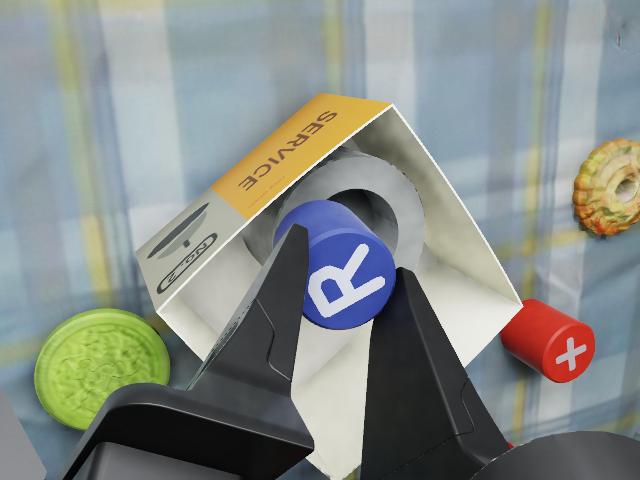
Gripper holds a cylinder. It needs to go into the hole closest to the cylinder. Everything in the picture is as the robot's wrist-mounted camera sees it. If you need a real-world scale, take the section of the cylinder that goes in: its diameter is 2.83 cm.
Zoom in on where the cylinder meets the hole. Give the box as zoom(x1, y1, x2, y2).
zoom(190, 70, 520, 400)
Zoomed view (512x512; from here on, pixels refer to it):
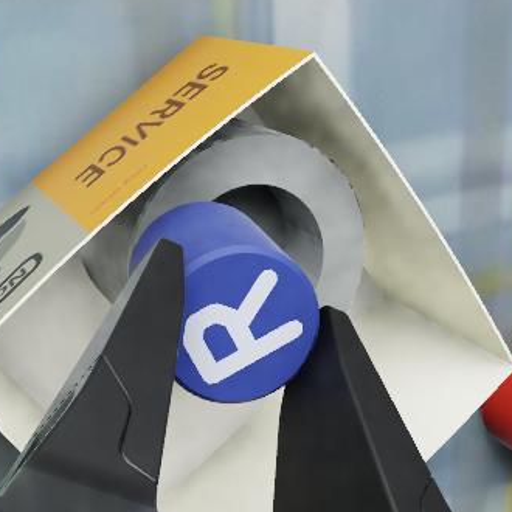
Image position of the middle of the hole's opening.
x=252, y=262
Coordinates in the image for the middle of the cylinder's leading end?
x=200, y=271
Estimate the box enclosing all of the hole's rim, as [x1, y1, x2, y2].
[178, 184, 323, 338]
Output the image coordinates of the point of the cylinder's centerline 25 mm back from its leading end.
x=232, y=320
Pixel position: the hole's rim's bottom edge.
x=251, y=338
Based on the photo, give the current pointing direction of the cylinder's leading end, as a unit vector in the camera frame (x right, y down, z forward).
[-0.22, -0.32, 0.92]
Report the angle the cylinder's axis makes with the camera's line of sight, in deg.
23.3°
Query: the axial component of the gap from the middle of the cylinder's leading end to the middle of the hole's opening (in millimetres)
5.6 mm
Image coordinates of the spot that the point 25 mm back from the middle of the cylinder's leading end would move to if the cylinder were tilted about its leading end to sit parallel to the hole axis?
x=254, y=312
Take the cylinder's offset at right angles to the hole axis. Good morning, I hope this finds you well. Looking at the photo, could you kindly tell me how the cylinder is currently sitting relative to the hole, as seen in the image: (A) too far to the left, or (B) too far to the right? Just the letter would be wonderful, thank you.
A
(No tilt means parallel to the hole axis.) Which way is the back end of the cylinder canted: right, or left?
It's canted left.
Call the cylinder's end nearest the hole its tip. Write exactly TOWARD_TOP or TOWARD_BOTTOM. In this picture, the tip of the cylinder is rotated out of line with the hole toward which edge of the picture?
TOWARD_TOP
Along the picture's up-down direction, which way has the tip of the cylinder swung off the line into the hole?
Upward
